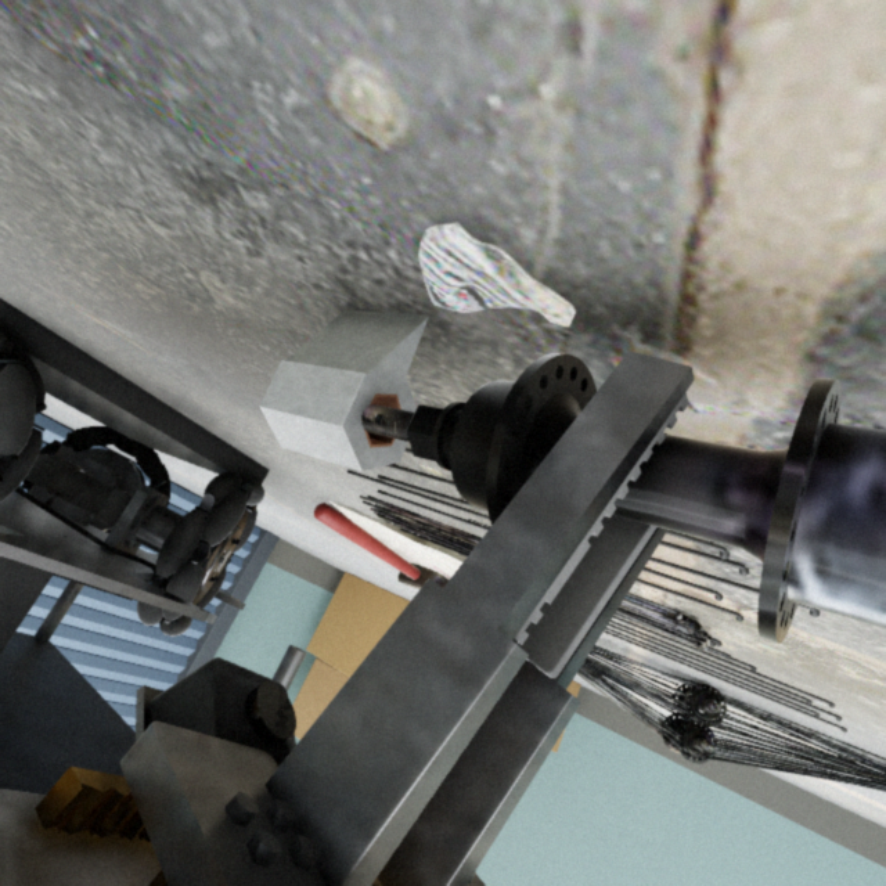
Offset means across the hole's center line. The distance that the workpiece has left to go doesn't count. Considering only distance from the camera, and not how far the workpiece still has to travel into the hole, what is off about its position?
It is too close to the camera
